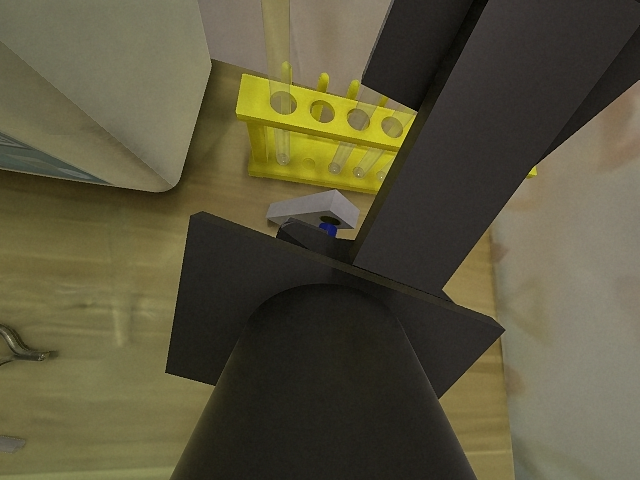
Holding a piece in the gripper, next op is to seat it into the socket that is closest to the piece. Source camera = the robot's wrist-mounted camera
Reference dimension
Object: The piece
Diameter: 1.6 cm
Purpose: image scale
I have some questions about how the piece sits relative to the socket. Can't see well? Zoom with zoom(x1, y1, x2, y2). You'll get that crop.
zoom(270, 190, 370, 290)
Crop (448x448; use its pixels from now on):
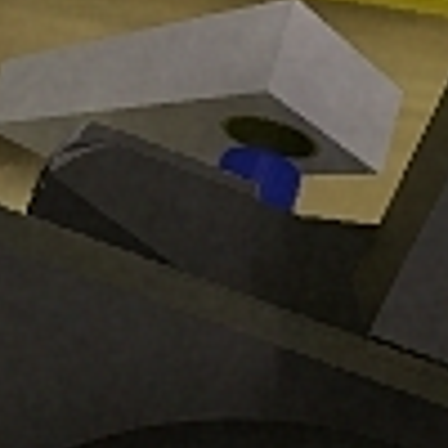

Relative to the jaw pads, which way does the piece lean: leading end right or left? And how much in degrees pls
Unclear from this view: probably between 17.0° left and 57.0° right. I'd look again from closer, or from another side.

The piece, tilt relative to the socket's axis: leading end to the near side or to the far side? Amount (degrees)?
2.6° to the far side

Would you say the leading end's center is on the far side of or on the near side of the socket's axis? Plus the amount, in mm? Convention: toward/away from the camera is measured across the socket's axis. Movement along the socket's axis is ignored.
Hard to tell from this view: probably between 4.0 mm to the near side and 7.0 mm to the far side. I'd look again from closer, or from another side.

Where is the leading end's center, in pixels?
[261, 165]

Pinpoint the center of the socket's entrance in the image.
[270, 138]

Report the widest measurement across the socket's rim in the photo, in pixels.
93

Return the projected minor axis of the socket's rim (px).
32

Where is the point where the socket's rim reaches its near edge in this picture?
[275, 122]

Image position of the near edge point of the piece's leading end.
[266, 149]

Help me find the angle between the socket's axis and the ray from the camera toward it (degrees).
69.9

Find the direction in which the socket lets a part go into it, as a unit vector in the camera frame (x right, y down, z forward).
[0.28, -0.93, 0.24]

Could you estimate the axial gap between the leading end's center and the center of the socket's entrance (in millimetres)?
4.0

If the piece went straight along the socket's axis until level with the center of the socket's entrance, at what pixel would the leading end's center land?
[267, 145]

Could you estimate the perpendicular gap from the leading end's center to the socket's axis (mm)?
4.3
